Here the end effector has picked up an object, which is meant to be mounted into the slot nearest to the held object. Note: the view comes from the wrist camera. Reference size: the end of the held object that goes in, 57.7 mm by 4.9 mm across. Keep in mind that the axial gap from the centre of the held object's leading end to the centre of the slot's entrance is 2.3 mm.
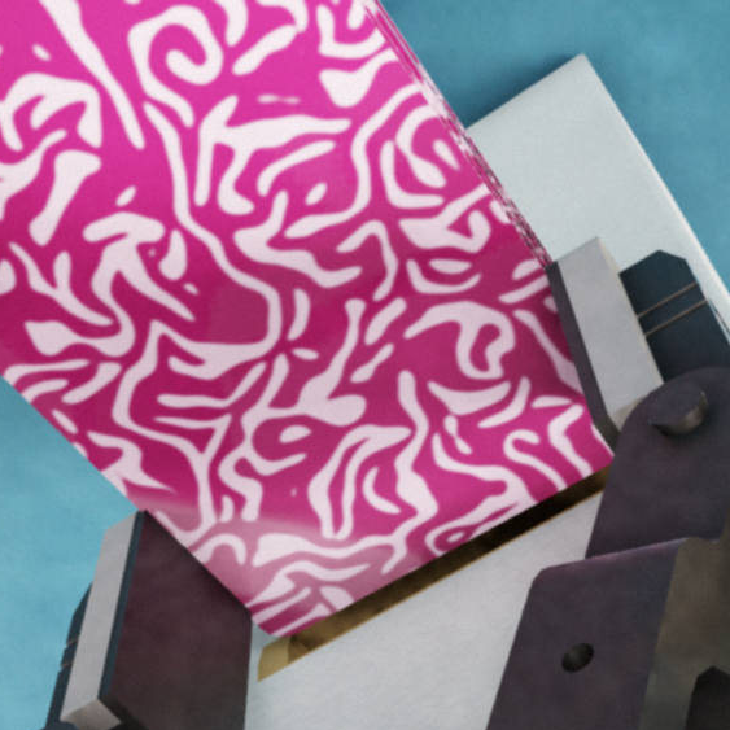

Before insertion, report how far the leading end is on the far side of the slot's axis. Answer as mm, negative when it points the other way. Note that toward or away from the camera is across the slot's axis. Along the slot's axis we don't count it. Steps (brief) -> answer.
Leading end at (461, 535), slot at (470, 547)
Gap along the axis ≈ 2.3 mm
Pushed straight in, it lands at (470, 546)
Its miss has a component of 0.8 px further from the camera
Scale that way ≈ 4.48 px/mm
Offset = 0.8 / 4.48 = 0.2 mm
=> +0.2

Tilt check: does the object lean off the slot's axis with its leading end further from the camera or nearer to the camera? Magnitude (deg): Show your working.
Leading end at (461, 535)
50 mm back along its center line: (230, 258)
If it were straight, that would be at (224, 249)
The difference has a component of 9.5 px nearer to the camera
At about 3.03 px/mm, that's 9.5 / 3.03 = 3.1 mm
Its rear end leans asin(3.1 / 50) = 4° that way, so its leading end points further from the camera
=> further, 4 deg

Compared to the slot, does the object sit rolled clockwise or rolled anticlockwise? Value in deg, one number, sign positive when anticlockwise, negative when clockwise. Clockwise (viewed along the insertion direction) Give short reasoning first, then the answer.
Across its leading end, its midline runs from (286, 629) to (653, 432)
Matched to the slot, that would run from (286, 630) to (652, 431)
So it's rolled about 1° clockwise
=> -1

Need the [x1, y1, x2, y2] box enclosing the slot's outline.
[287, 423, 671, 663]

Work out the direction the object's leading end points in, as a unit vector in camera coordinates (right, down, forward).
[0.56, 0.65, 0.51]
